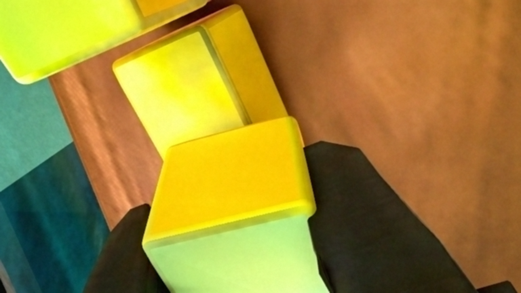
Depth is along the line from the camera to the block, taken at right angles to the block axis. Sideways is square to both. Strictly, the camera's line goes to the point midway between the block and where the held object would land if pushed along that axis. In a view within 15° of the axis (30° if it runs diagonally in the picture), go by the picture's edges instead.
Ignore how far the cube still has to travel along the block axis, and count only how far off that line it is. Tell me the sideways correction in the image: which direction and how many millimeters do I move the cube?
Left, 11 mm
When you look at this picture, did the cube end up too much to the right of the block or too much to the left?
right
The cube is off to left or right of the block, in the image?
Right
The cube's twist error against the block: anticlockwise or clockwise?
The twist error is clockwise.
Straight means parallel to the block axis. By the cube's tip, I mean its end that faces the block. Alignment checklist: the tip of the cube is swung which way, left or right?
left
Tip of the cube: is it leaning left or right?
Left.
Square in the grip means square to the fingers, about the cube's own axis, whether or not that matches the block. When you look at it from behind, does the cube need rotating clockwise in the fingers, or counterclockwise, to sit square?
counterclockwise
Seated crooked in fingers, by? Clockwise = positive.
+8°
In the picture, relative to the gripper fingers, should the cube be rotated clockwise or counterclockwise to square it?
It should be rotated counterclockwise.
